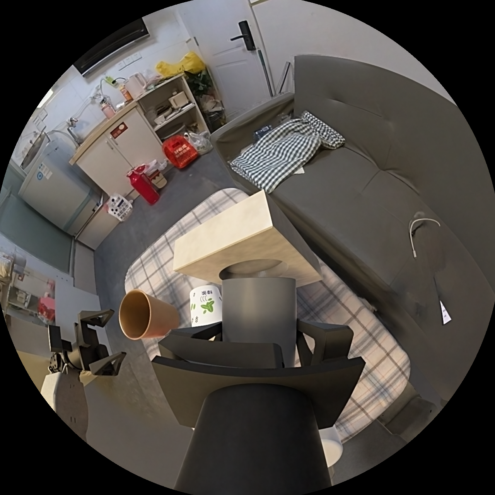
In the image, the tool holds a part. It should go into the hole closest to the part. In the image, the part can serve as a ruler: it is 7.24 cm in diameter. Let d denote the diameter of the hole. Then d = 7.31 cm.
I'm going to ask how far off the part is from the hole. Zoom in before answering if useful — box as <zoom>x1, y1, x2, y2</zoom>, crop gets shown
<zoom>170, 200, 340, 370</zoom>
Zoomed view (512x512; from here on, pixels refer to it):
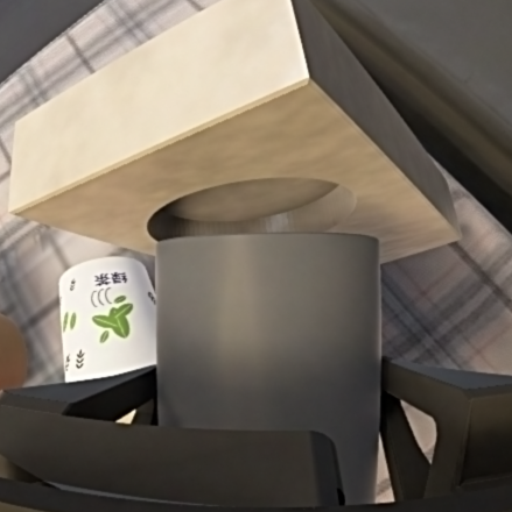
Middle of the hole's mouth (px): (252, 221)
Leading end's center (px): (267, 245)
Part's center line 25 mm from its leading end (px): (268, 321)
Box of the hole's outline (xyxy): [147, 177, 356, 252]
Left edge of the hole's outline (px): (149, 235)
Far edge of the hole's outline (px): (257, 249)
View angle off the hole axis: 71 degrees
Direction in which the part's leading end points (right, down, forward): [-0.01, -0.96, 0.29]
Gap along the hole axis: 11.5 mm
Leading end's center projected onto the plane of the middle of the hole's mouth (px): (262, 212)
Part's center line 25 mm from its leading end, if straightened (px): (278, 320)
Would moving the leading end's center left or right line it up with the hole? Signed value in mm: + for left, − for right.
+3.9
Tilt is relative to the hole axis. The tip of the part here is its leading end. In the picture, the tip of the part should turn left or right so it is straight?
left
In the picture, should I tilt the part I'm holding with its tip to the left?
Yes
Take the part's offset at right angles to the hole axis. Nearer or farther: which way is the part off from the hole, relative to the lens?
Nearer
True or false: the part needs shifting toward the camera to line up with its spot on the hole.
False
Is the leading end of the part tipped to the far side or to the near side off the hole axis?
Near side
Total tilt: 13 degrees
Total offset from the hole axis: 8.8 mm
